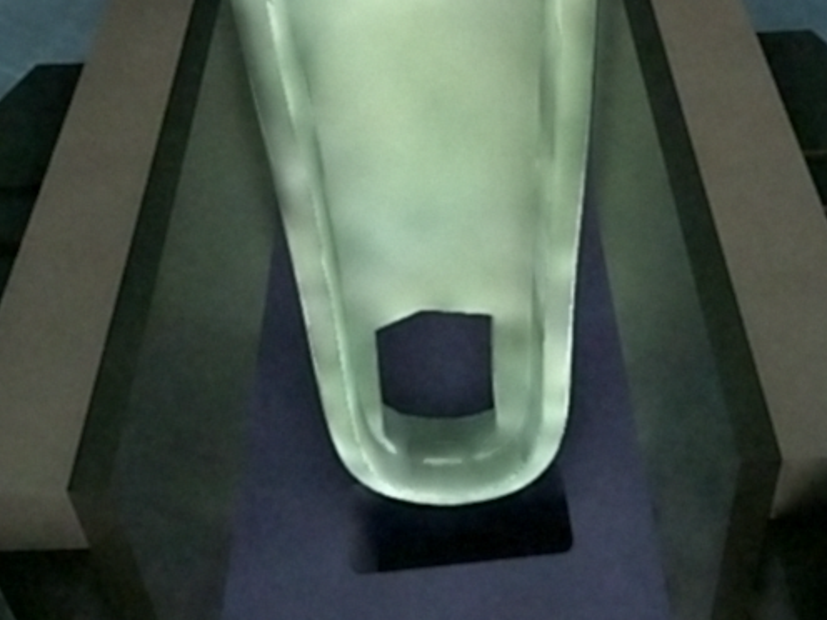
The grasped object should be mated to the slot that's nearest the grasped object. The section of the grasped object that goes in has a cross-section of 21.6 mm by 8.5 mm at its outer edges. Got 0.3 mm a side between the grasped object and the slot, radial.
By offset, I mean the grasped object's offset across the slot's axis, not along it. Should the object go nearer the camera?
Yes
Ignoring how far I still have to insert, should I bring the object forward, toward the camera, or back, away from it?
I should bring it forward.
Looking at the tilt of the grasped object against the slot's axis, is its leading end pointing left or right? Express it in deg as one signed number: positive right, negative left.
-6
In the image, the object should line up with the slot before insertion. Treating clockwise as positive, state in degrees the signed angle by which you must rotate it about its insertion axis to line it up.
-2°
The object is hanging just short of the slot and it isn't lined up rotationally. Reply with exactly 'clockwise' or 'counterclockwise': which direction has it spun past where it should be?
clockwise
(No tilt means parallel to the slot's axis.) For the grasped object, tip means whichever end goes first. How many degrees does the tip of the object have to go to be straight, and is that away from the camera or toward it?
3°, away from the camera
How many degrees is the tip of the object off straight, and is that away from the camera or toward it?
3°, toward the camera
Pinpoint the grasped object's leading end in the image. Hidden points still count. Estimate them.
(451, 468)
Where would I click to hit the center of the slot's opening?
(456, 517)
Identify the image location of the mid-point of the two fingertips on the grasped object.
(429, 145)
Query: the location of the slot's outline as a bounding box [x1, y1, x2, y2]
[346, 459, 574, 576]
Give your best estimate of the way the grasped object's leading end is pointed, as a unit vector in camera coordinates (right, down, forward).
[0.05, 0.72, 0.70]
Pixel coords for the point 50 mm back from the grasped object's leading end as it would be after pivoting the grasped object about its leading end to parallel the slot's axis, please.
(353, 179)
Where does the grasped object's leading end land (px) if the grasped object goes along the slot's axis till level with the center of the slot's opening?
(454, 476)
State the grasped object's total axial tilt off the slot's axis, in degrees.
7 degrees
